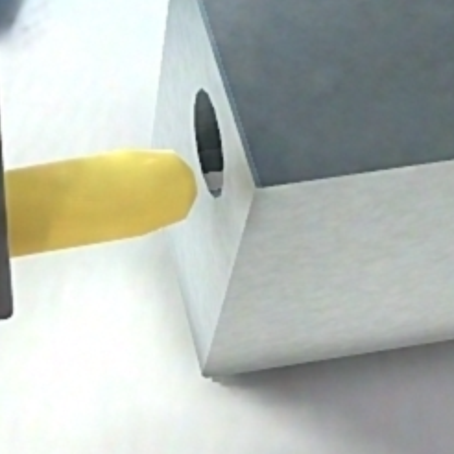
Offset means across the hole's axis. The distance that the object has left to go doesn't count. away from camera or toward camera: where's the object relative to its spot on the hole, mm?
toward camera, 2.4 mm
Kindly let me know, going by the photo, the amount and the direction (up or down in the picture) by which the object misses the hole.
Down, 4.7 mm
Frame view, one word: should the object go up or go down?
up
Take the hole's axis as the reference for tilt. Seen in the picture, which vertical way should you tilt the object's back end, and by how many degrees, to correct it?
Up, 2°
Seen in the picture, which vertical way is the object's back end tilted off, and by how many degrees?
Down, 2°
